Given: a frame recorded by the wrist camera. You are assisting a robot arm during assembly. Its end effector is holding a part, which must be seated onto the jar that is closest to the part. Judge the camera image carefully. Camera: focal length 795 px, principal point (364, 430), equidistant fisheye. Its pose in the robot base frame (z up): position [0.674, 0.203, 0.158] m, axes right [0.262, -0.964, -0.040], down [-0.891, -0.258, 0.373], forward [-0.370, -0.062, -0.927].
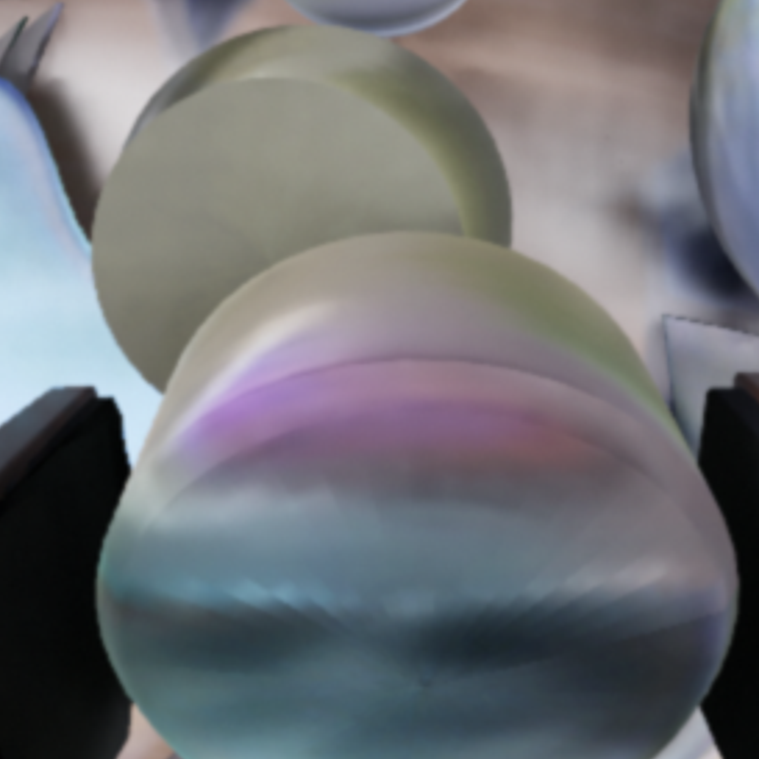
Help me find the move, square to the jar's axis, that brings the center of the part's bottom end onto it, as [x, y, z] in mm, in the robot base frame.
[13.9, 18.4, 0.0]
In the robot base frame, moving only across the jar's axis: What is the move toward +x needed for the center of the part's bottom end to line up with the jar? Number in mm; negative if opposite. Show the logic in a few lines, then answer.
Move to the right ≈ -17.8 mm, along [0.04, -1.00, 0.00]
Move away from the viewer ≈ -14.7 mm, along [-1.00, -0.04, 0.00]
x: -17.8 × 0.04 + -14.7 × -1.0 = 14.0 mm
Answer: 14.0
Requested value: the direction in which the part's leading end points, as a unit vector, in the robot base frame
[0.16, 0.05, -0.99]
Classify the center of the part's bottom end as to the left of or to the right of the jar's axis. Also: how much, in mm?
17.8 mm right
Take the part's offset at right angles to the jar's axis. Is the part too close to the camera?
No.
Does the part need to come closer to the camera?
Yes.
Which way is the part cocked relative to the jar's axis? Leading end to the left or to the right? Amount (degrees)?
3 degrees left
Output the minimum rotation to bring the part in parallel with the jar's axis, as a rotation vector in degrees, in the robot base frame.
[-3, 9, 0]
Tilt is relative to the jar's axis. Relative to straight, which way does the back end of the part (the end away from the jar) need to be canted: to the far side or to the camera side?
Camera side
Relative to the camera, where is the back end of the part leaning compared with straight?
Away from the camera
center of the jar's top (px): (273, 264)
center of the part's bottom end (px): (413, 492)
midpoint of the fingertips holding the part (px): (418, 529)
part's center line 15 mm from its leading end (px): (416, 609)
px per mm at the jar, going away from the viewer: 9.8
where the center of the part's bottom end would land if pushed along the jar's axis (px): (411, 435)
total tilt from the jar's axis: 10 degrees
